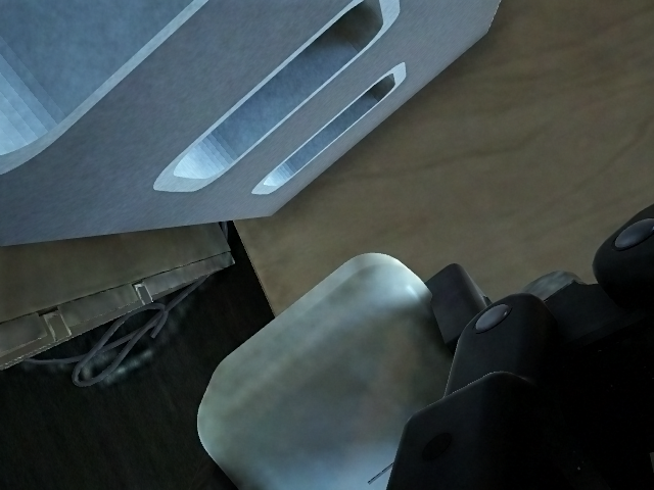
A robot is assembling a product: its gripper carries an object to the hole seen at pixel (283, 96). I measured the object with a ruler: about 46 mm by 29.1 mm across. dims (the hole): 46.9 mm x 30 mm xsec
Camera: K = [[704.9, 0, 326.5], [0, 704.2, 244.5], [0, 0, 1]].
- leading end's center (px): (284, 319)
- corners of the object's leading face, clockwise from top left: (208, 367), (363, 244), (377, 259), (190, 407)
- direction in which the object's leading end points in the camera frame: [-0.62, -0.78, -0.10]
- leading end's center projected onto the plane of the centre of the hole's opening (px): (171, 180)
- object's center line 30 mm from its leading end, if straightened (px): (392, 451)
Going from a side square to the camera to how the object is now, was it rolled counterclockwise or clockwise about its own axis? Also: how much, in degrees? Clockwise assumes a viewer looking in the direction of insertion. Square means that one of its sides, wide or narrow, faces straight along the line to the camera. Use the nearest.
counterclockwise, 8°
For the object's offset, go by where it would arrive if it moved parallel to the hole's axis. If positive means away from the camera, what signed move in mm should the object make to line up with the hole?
+4.1 mm
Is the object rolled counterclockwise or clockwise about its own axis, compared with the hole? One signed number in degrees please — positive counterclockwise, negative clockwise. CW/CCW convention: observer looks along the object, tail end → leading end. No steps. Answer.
-6
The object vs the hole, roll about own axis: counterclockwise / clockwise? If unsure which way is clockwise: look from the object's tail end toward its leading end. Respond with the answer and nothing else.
clockwise
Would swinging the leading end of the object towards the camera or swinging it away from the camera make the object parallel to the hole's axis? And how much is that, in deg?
away, 8°
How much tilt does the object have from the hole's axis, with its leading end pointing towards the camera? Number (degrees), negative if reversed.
8
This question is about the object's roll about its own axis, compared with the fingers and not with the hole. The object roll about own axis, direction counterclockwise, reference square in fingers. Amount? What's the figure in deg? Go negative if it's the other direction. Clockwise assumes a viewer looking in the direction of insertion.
-7
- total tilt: 8°
